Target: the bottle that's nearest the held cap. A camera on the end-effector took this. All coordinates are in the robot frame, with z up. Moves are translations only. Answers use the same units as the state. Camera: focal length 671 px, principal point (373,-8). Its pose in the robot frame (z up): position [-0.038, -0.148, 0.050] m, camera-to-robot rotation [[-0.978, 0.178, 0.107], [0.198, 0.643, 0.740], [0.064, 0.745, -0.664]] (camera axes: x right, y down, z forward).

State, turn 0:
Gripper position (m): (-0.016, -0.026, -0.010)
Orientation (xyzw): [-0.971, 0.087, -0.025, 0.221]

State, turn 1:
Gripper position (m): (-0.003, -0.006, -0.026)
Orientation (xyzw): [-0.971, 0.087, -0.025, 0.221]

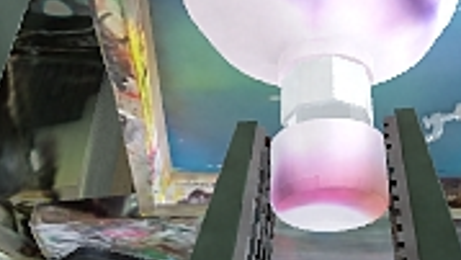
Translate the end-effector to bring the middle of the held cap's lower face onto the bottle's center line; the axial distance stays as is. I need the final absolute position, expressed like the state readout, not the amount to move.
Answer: (-0.003, -0.008, -0.026)
